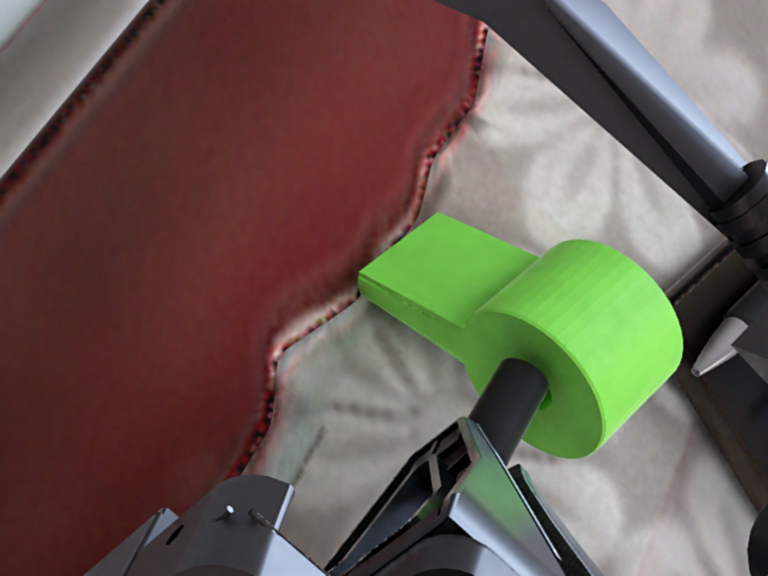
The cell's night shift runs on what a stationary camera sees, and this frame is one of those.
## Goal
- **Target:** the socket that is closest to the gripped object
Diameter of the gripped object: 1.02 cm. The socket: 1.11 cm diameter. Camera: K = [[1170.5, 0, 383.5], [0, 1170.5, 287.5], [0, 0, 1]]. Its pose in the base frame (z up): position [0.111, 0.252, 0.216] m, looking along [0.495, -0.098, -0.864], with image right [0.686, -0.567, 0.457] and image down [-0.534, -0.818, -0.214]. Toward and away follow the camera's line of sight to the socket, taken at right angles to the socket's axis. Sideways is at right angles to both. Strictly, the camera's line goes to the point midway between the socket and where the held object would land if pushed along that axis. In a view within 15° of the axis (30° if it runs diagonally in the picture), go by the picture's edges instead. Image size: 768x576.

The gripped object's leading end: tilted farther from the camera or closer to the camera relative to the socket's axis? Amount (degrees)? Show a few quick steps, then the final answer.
Leading end at [523, 377]
10 mm back along its center line: [500, 417]
If it were straight, that would be at [488, 408]
The difference has a component of 1.5 px closer to the camera
At about 2.76 px/mm, that's 1.5 / 2.76 = 0.5 mm
Its back end leans asin(0.5 / 10) = 3° that way, so its leading end points farther from the camera
So: 3 degrees farther

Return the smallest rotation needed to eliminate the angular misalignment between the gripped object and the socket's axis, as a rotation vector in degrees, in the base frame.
[0, -7, -13]

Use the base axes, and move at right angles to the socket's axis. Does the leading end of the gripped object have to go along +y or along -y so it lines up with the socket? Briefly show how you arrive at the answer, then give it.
Move down in the image ≈ 1.9 mm, along [0.00, -0.96, 0.27]
Move farther from the camera ≈ 5.3 mm, along [0.00, -0.27, -0.96]
y: 1.9 × -0.96 + 5.3 × -0.27 = -3.3 mm
So: -y

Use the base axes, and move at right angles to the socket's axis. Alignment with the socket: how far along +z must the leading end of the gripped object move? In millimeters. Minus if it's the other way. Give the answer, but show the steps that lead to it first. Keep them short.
Move down in the image ≈ 1.9 mm, along [0.00, -0.96, 0.27]
Move farther from the camera ≈ 5.3 mm, along [0.00, -0.27, -0.96]
z: 1.9 × 0.27 + 5.3 × -0.96 = -4.6 mm
So: -4.6

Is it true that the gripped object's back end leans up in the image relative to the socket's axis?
No

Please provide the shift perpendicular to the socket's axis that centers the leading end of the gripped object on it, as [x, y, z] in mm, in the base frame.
[0.0, -3.3, -4.6]

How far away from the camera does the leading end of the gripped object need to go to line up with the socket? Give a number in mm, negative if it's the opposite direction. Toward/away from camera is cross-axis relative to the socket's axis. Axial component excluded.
+5.3

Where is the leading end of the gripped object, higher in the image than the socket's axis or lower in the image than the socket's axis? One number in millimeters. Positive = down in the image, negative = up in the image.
-1.9

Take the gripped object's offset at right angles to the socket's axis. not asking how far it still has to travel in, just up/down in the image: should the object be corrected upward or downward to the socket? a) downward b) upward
a

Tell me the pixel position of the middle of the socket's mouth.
[528, 386]

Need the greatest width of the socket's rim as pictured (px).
59

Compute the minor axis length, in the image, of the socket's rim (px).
31

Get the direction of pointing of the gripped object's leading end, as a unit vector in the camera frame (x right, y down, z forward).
[0.47, -0.68, 0.56]

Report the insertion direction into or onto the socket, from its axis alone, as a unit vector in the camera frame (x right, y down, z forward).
[0.69, -0.53, 0.49]

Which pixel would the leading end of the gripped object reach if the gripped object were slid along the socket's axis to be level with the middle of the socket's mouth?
[532, 368]

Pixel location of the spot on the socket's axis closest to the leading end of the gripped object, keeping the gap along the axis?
[519, 395]
